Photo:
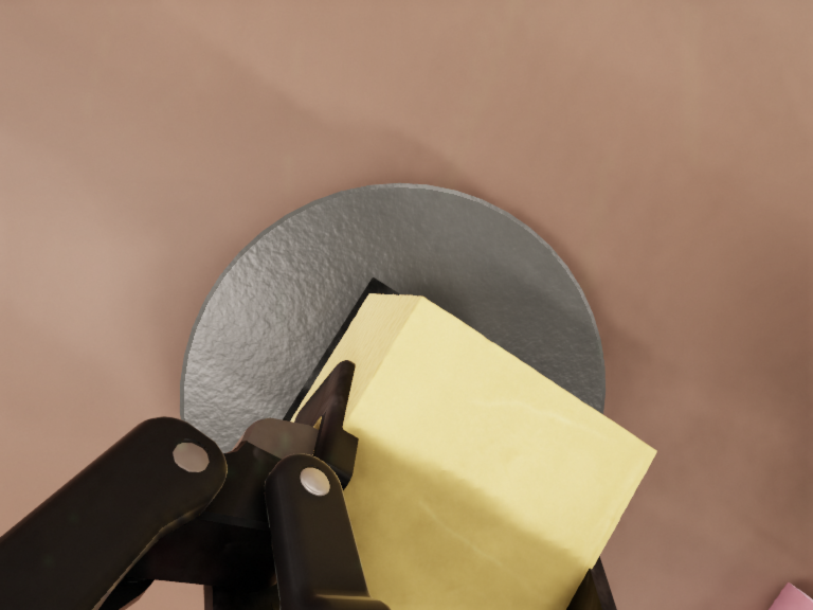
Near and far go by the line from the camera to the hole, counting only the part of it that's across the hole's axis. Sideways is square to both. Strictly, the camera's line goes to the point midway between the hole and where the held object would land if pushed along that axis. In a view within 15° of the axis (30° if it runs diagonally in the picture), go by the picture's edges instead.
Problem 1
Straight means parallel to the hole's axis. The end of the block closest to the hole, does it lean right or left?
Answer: It leans left.
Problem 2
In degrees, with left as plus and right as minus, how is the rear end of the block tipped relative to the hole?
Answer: -8°
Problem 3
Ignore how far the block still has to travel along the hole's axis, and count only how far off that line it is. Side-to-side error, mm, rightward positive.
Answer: -3.4 mm
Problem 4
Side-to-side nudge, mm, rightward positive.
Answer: 3.4 mm
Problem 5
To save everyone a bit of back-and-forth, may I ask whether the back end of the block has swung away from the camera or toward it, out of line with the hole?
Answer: Toward
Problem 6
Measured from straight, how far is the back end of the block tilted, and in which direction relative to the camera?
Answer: 3°, toward the camera
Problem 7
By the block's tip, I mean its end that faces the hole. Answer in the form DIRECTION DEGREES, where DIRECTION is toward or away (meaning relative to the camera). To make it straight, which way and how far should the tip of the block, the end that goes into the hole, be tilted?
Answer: toward 3
